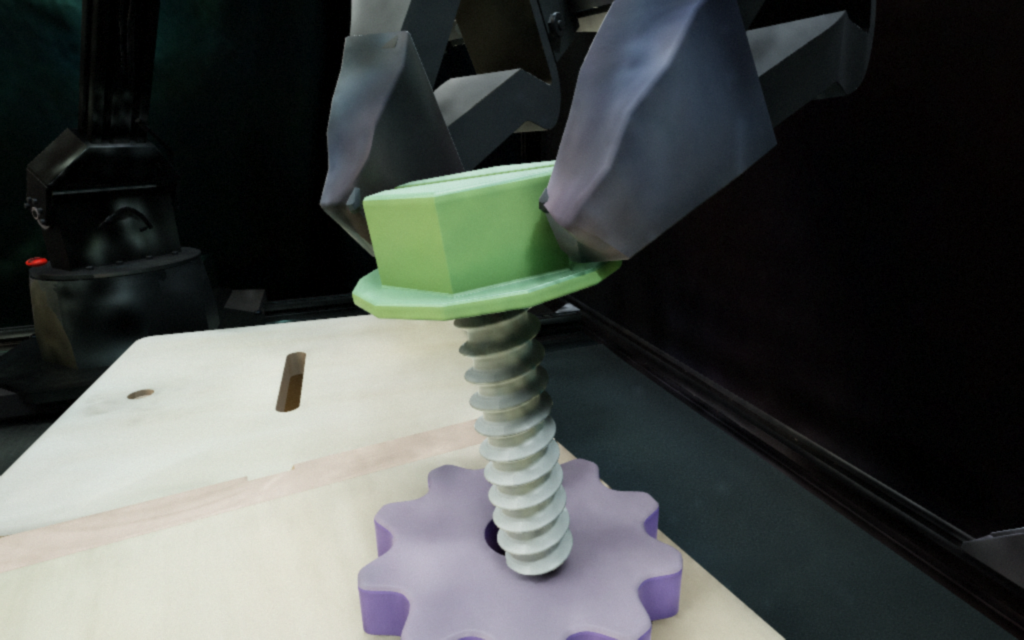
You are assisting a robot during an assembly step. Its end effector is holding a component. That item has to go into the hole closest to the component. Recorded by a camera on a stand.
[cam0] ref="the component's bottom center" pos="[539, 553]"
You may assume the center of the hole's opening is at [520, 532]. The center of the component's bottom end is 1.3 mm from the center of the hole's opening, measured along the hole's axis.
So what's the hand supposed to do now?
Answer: Tilt the component's tail end 7.8 degrees right, pivoting on its bottom. Move the component 3 mm left and 7 mm to the far side. Then guide it straight in.
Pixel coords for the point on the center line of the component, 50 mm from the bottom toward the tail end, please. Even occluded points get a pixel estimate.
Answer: [485, 243]
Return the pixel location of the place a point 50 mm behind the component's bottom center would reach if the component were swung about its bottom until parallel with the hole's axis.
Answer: [537, 238]
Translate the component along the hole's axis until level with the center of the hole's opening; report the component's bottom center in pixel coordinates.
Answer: [539, 560]
